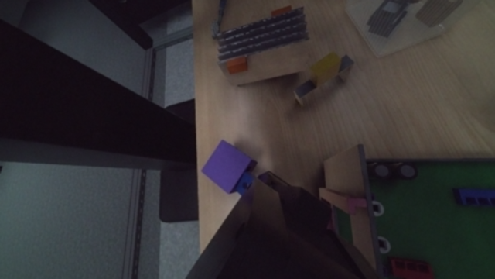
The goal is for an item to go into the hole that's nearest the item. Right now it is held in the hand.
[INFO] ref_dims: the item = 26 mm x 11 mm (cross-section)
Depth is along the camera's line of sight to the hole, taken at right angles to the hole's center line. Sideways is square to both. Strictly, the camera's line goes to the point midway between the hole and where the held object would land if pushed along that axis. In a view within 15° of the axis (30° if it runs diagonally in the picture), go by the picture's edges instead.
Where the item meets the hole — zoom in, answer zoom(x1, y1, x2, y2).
zoom(190, 130, 290, 230)
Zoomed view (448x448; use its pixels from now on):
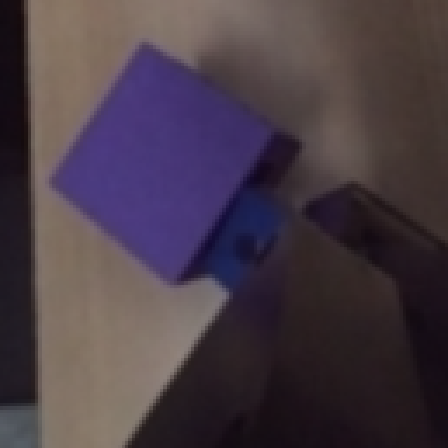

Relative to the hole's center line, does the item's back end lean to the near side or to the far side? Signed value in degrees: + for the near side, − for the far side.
14

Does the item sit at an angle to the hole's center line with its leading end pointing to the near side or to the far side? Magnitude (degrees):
Far side, 14 deg

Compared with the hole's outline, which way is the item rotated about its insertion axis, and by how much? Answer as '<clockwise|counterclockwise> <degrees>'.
counterclockwise 14

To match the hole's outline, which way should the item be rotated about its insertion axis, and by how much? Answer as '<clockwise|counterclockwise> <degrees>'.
clockwise 14

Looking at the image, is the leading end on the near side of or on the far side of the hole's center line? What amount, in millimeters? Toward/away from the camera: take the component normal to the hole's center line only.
Unclear from this view: somewhere between 11.0 mm to the near side and 6.0 mm to the far side. A closer look or another angle would help.

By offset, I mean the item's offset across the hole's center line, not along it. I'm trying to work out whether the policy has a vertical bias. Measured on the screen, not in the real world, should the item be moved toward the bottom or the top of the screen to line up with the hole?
Top
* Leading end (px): (235, 226)
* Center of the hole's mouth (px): (237, 210)
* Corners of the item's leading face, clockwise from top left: (244, 185), (267, 184), (226, 264), (202, 268)
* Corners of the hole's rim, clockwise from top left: (261, 161), (275, 165), (215, 256), (196, 260)
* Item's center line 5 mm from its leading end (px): (248, 237)
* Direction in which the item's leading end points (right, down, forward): [-0.69, -0.44, 0.57]
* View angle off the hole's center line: 76 deg
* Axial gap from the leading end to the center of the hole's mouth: 2.0 mm
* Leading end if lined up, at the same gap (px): (243, 214)
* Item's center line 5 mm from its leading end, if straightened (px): (249, 237)
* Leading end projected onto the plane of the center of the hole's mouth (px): (229, 221)
